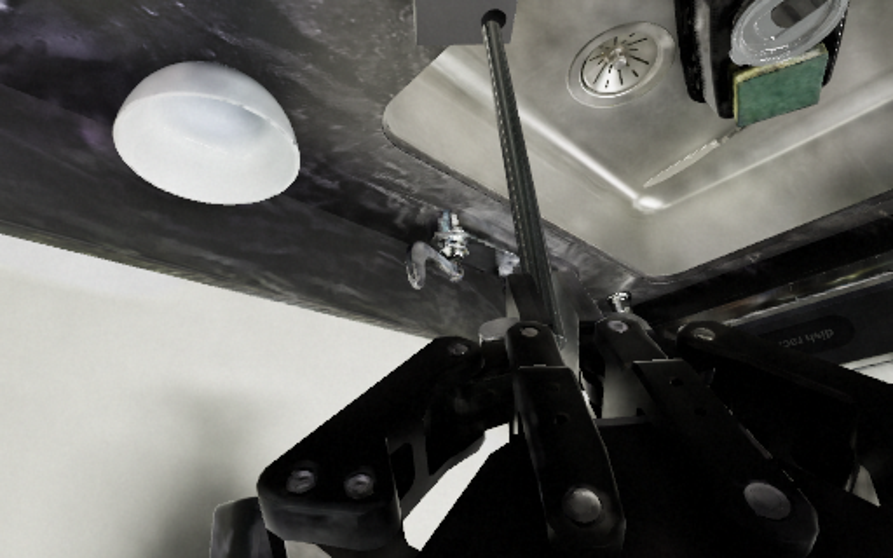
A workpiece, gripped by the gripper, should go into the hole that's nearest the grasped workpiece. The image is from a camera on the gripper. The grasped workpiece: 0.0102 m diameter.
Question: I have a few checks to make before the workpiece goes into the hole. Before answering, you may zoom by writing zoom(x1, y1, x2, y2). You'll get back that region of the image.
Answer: zoom(400, 0, 580, 180)
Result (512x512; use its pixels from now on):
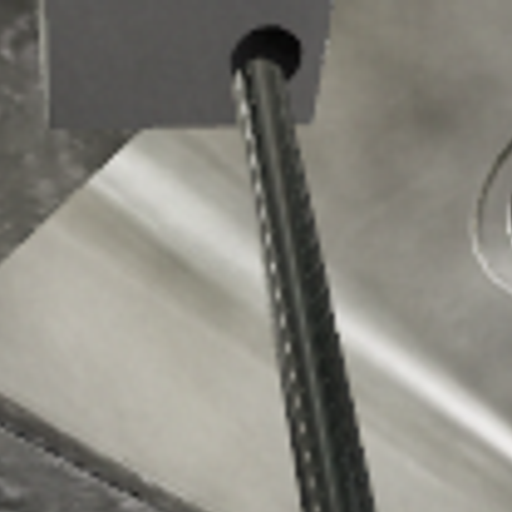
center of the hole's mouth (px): (266, 59)
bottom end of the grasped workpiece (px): (258, 85)
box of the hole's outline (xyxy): [230, 26, 302, 90]
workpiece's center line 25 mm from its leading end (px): (270, 145)
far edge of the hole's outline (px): (271, 89)
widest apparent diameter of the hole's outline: 74 px
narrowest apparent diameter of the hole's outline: 62 px
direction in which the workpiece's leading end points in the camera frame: [-0.03, -0.75, 0.66]
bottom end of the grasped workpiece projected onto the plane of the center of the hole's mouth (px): (256, 71)
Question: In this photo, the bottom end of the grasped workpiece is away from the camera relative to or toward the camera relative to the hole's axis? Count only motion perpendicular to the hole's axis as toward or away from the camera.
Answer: away
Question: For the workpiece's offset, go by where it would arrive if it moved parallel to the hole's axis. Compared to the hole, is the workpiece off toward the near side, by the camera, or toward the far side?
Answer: Toward the far side, 2.2 mm.
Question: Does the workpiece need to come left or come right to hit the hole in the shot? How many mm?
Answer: Right, 2.3 mm
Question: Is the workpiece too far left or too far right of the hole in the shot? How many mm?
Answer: Left, 2.3 mm
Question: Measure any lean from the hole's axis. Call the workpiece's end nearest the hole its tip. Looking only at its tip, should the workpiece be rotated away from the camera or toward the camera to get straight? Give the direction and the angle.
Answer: Toward the camera, 15°
